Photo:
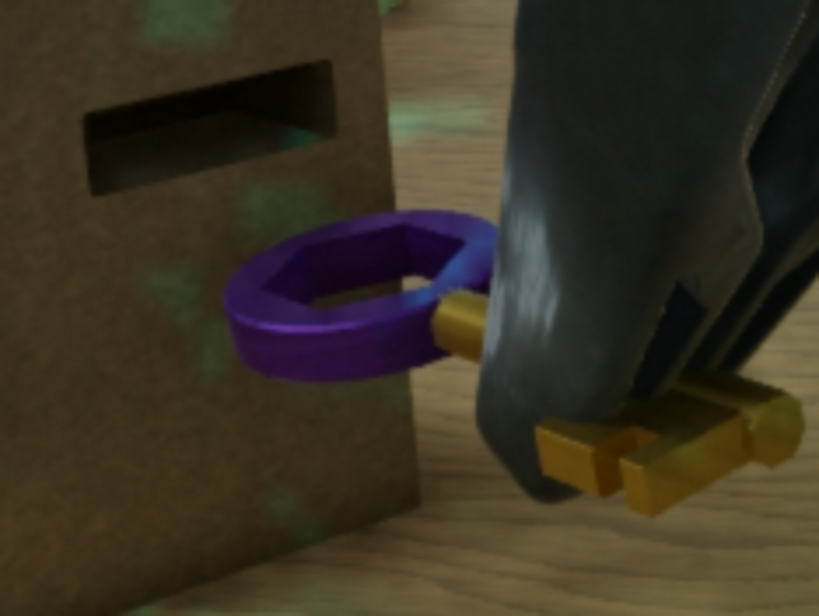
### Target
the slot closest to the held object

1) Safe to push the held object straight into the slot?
Not yet. Roll the held object 8 degrees clockwise, as seen from its tail end. Shift the held object 8.8 mm toward the top of the picture and 2.9 mm to the near side. Then slide it straight in.
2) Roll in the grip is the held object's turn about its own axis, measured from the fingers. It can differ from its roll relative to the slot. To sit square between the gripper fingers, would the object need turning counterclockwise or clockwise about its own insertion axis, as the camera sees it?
Clockwise
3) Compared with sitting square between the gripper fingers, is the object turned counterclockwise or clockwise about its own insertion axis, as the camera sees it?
Counterclockwise
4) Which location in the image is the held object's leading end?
[290, 265]
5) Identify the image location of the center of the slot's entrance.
[214, 126]
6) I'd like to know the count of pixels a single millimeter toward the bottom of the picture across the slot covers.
11.9
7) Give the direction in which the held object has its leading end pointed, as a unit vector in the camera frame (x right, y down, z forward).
[-0.53, -0.09, 0.85]
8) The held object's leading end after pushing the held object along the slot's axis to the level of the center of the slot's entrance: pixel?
[209, 234]
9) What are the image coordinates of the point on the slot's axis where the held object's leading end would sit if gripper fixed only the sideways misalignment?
[296, 149]
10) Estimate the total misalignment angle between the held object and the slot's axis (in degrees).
1 degree
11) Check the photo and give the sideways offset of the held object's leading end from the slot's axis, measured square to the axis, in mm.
9.3 mm
